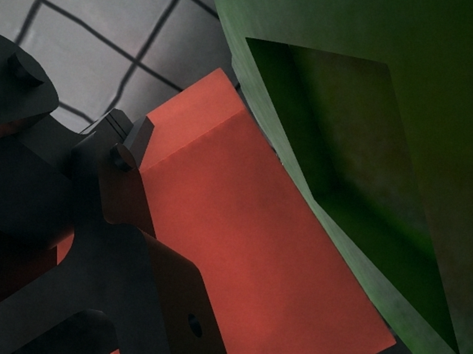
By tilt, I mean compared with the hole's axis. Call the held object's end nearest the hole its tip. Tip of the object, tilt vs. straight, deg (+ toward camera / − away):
9.0°

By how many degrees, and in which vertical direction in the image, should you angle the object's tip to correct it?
2.8° down

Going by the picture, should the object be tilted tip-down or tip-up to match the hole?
tip-down

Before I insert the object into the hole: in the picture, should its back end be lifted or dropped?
Lifted

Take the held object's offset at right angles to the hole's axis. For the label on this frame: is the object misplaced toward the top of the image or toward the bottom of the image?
Top

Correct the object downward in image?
Yes

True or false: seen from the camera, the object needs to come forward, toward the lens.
True

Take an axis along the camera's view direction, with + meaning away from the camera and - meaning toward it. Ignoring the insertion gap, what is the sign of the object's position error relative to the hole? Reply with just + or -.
+
